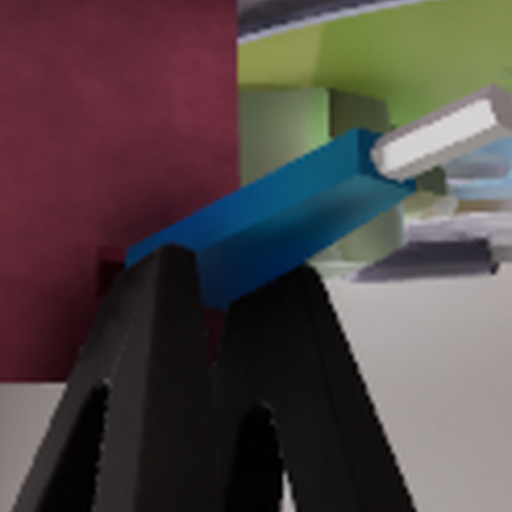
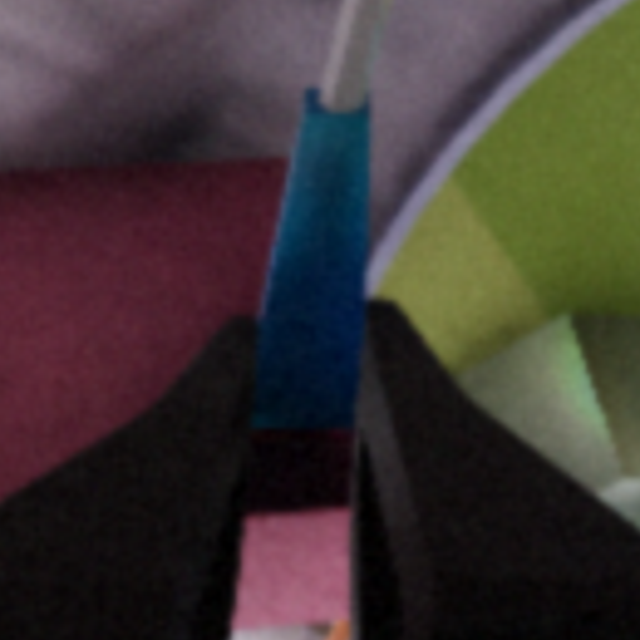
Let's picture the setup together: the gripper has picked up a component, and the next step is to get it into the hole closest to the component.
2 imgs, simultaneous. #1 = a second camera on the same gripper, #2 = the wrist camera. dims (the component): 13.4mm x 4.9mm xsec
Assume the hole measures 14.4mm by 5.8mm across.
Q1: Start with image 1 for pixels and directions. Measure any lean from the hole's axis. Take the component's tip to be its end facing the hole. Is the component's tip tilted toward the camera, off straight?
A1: Yes.
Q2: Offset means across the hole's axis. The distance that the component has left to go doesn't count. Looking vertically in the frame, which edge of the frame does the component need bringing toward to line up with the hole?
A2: The top edge
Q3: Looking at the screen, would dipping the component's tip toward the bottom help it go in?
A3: No
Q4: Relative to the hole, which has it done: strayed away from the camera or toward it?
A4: away
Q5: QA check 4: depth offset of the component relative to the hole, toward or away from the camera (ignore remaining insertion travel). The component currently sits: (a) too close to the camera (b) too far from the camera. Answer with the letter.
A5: b
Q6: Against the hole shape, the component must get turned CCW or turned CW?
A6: CCW
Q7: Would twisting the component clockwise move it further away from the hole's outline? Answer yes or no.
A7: Yes
